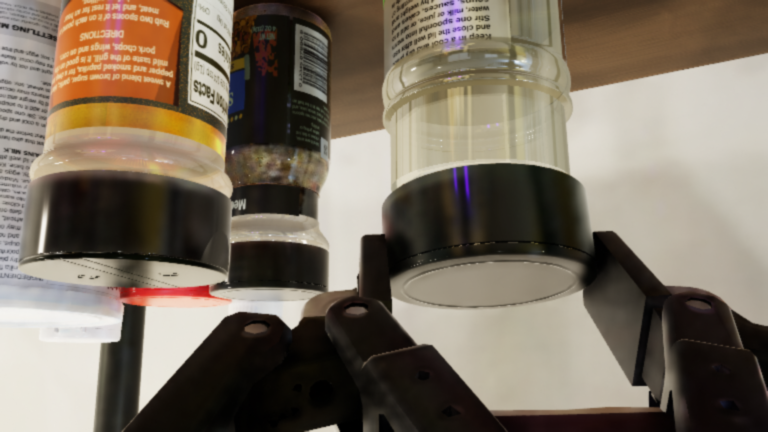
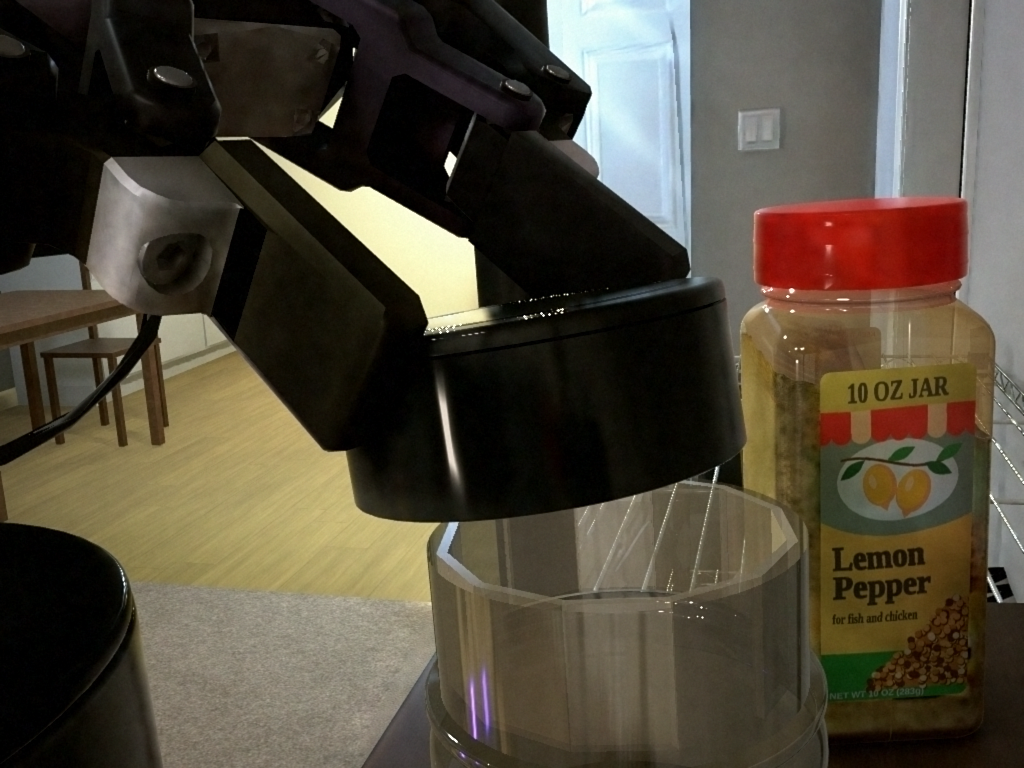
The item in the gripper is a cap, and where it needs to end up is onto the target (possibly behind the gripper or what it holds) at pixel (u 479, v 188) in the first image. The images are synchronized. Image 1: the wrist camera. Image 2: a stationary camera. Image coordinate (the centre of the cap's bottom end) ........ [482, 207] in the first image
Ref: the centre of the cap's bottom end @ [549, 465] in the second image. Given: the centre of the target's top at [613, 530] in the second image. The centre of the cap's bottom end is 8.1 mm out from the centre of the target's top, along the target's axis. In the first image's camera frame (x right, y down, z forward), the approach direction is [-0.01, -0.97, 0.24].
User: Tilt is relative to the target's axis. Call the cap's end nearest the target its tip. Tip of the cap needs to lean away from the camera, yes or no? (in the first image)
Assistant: No
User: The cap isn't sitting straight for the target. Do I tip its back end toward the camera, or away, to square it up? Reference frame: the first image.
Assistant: Away
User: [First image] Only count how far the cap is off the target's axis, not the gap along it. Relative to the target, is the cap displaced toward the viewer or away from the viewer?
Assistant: Toward the viewer
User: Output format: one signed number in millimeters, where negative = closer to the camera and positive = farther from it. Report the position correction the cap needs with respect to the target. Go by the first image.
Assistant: 9.7
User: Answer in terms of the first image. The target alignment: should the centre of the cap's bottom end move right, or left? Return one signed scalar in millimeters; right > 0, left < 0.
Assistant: -0.5
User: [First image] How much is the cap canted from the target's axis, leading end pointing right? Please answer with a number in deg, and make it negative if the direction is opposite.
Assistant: -2
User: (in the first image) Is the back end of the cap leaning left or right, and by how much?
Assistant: Right, 2°
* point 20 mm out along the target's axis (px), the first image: [482, 256]
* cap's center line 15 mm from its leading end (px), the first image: [486, 260]
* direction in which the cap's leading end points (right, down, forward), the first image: [-0.02, -0.93, 0.37]
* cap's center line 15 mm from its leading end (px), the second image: [531, 359]
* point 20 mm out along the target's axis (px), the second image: [605, 386]
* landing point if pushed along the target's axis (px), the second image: [552, 520]
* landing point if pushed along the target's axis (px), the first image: [480, 178]
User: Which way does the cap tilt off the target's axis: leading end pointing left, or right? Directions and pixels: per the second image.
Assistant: right
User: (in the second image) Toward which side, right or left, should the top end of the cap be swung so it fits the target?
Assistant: right
